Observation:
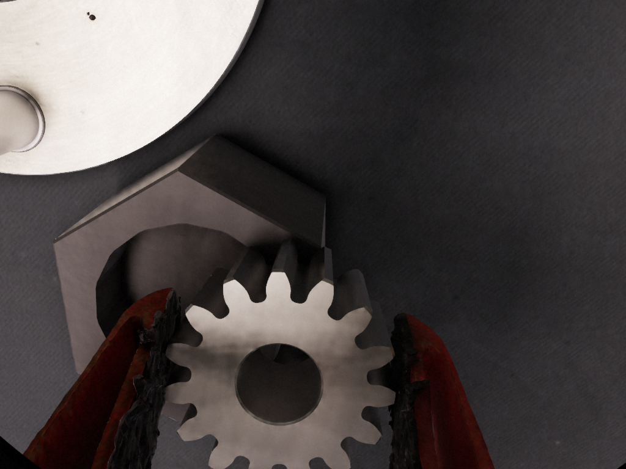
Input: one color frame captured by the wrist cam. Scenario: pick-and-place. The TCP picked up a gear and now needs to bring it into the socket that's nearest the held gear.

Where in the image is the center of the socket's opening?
(190, 314)
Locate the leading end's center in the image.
(287, 332)
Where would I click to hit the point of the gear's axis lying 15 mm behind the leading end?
(283, 360)
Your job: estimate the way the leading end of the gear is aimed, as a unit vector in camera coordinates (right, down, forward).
[0.02, -0.20, 0.98]
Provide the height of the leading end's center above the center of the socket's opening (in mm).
4.0
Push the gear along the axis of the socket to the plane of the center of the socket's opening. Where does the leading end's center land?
(289, 322)
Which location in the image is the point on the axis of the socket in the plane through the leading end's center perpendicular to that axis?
(186, 323)
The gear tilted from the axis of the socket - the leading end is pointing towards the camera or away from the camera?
away
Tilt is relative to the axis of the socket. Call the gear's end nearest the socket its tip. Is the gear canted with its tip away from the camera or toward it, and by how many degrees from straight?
Tip away from the camera, 9°
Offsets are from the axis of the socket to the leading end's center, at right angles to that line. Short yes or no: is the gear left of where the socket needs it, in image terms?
No
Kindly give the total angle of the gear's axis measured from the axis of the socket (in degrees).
10
